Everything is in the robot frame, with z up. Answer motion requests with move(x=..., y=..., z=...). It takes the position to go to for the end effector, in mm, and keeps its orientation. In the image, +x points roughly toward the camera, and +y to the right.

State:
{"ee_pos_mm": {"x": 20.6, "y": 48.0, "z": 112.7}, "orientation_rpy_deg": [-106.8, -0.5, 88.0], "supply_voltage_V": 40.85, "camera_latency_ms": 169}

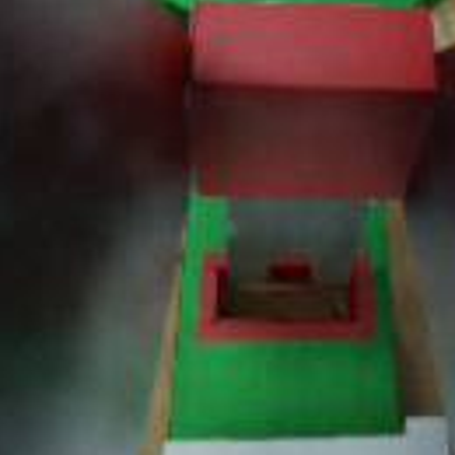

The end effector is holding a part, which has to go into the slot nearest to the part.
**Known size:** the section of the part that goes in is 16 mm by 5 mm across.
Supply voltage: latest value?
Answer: 40.85 V
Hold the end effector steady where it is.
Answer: move(x=20.6, y=48.0, z=112.7)
